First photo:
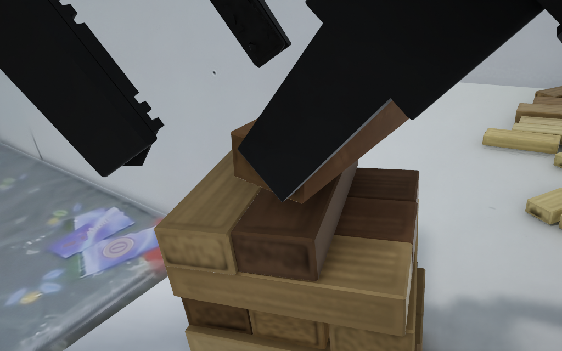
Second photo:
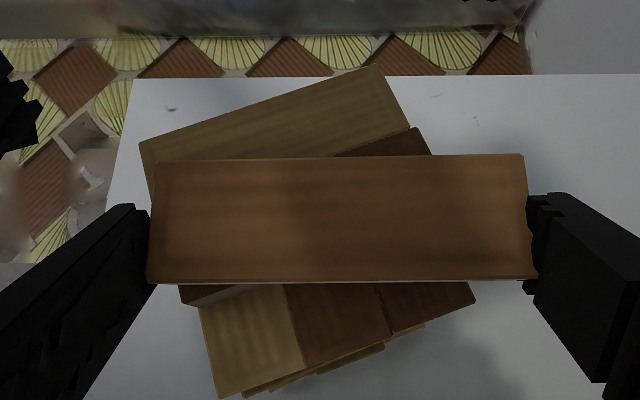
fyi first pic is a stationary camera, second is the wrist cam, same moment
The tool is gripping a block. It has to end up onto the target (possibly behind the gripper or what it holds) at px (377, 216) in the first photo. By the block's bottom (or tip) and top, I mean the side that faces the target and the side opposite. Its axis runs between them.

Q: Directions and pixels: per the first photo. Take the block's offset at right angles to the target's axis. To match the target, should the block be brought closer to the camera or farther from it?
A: Closer
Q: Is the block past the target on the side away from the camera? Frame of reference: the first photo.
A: Yes
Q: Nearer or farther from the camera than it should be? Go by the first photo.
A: farther
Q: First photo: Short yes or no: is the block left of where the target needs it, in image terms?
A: Yes
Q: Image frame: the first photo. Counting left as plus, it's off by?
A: 11.4 mm
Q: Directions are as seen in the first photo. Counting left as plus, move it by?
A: -11.4 mm
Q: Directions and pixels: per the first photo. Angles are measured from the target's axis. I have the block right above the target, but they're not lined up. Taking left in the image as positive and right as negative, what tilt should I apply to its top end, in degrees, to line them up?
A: 6°
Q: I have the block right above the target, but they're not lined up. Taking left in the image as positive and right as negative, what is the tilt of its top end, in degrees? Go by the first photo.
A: -6°
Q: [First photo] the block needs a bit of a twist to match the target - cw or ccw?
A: ccw
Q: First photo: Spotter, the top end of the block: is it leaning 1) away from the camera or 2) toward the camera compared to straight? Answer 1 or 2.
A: 2
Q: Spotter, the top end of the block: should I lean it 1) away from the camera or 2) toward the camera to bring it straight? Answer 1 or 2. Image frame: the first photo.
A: 1
